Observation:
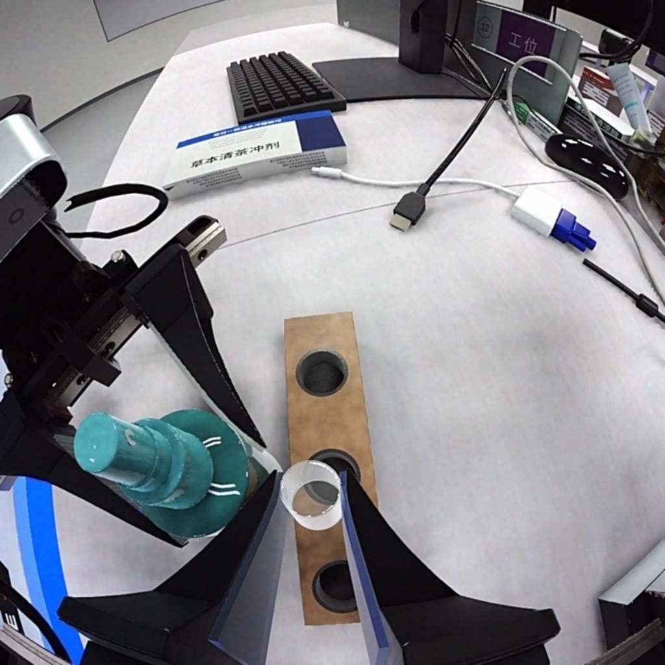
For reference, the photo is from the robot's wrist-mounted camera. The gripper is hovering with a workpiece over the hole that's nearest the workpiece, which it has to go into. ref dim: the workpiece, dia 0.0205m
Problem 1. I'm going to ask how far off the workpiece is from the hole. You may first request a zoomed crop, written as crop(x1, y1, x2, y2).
crop(220, 430, 390, 600)
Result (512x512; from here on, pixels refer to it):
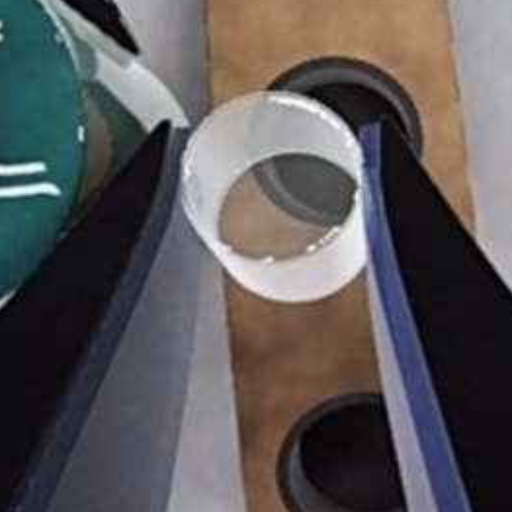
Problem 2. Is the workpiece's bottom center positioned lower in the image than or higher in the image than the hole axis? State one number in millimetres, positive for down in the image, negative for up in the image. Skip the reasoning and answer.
12
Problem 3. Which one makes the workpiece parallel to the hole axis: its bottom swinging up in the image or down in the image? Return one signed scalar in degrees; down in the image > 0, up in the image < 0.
-12.2
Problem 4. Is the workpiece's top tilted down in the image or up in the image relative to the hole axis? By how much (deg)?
12.2° up
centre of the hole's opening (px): (334, 141)
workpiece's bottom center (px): (294, 223)
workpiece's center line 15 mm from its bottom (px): (281, 197)
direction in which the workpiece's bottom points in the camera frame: [0.06, 0.66, 0.75]
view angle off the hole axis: 5.5°
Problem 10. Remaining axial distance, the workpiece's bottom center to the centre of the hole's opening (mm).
Unclear from nearly end-on: probably 10 to 25 mm. A look from the side would settle it.
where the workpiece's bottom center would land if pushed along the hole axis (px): (305, 222)
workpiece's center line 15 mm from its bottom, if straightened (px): (280, 224)
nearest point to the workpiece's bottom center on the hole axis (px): (326, 132)
